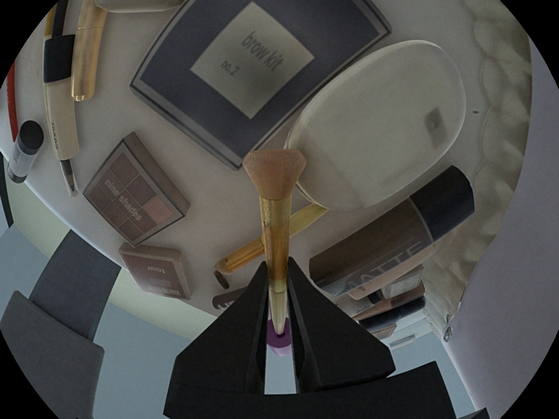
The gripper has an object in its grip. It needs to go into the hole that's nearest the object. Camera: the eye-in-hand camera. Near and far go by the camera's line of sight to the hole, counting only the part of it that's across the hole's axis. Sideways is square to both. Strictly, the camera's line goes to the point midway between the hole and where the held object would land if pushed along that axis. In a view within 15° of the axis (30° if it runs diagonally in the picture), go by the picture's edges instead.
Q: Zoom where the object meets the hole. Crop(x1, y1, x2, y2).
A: crop(240, 280, 340, 380)
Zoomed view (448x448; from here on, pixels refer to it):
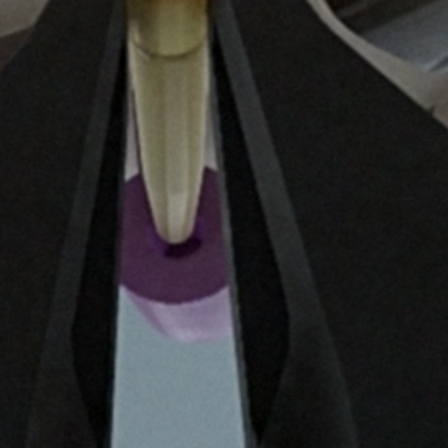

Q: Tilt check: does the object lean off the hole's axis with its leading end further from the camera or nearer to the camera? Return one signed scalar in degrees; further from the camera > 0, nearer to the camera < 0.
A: 0

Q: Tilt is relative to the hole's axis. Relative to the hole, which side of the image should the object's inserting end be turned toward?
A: Right

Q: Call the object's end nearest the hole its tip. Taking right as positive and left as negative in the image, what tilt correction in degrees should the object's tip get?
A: 6°

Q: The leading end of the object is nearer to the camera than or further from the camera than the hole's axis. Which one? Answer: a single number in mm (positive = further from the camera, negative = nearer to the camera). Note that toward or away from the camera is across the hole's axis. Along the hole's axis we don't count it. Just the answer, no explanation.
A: -0.1

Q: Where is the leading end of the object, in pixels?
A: (174, 228)

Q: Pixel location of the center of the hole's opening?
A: (175, 230)

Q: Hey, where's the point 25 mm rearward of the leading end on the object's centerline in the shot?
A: (171, 182)

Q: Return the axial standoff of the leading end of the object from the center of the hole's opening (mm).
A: 1.8 mm

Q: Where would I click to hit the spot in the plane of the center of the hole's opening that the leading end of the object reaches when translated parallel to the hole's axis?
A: (176, 231)
